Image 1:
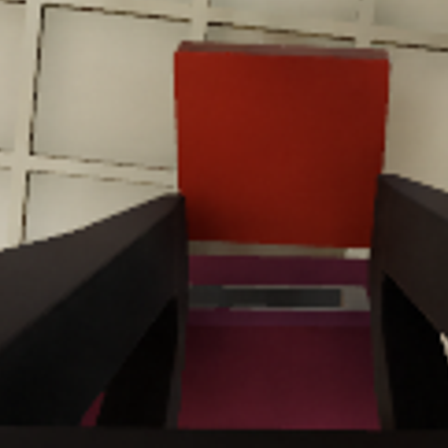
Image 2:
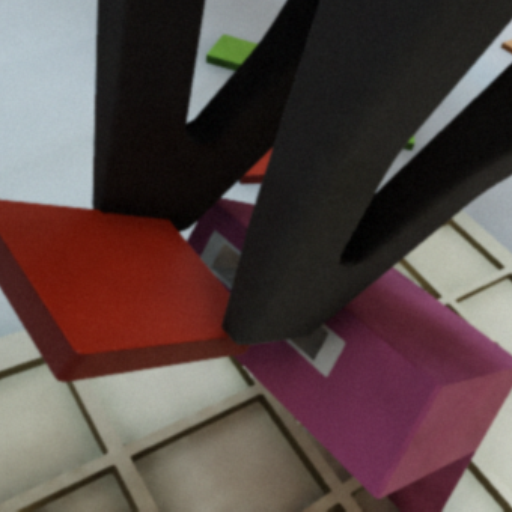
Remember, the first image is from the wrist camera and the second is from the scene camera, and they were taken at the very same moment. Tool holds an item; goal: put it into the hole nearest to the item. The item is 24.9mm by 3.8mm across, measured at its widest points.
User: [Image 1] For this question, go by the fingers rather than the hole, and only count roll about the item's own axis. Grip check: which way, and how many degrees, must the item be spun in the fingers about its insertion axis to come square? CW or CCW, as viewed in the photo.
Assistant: CCW 4°
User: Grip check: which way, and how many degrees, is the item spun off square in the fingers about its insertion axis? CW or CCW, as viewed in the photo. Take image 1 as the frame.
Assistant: CW 4°
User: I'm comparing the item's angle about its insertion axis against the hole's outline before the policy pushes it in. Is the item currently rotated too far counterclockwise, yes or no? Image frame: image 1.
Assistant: No.
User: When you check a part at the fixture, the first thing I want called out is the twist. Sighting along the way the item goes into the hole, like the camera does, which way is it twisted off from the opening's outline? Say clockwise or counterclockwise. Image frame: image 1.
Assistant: clockwise
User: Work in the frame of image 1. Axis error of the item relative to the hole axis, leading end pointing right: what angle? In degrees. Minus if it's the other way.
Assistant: 3
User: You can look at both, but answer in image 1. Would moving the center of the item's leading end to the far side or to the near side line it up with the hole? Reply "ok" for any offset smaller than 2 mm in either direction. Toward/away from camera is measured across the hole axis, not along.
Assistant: ok
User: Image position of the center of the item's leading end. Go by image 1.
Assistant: [279, 238]
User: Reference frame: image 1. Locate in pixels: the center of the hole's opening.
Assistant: [248, 296]
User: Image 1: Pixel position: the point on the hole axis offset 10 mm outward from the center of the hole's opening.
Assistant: [253, 231]
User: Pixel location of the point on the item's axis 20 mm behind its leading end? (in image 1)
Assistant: [281, 89]
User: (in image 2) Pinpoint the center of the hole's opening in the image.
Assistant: [266, 298]
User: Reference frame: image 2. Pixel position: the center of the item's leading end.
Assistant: [204, 281]
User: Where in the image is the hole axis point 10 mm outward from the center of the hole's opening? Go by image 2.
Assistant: [213, 297]
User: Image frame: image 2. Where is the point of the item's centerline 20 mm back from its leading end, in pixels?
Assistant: [61, 283]
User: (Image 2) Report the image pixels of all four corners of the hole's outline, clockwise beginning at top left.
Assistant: [224, 242], [329, 333], [313, 361], [211, 267]
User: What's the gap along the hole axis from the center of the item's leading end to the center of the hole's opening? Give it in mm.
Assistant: 9 mm
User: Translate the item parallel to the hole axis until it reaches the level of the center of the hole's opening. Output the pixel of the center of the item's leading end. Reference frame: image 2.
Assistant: [254, 283]
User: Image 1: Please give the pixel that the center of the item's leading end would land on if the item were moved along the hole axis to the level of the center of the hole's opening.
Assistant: [274, 299]
